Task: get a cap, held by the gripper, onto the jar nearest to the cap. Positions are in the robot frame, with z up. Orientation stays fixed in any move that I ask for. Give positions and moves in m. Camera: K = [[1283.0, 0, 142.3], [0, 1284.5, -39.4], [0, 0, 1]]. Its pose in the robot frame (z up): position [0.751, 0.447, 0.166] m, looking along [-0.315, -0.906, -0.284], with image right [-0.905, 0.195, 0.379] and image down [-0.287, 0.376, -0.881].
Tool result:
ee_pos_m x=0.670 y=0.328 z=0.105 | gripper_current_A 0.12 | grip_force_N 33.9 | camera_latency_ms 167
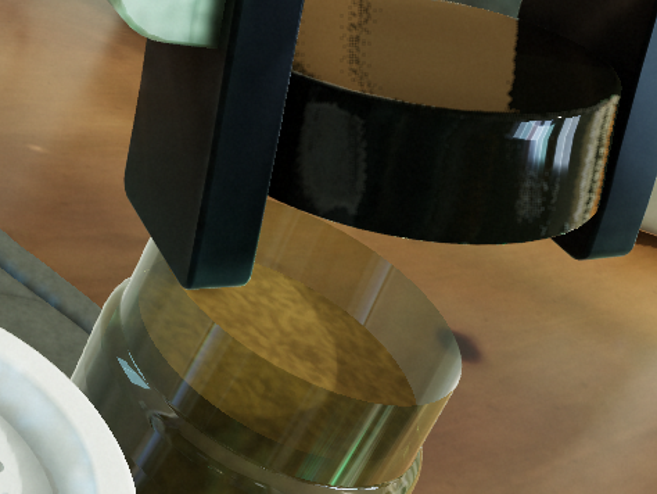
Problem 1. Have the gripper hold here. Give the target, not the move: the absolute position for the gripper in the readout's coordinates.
x=0.670 y=0.328 z=0.105
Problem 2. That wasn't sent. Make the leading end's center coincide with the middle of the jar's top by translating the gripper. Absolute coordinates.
x=0.670 y=0.325 z=0.075
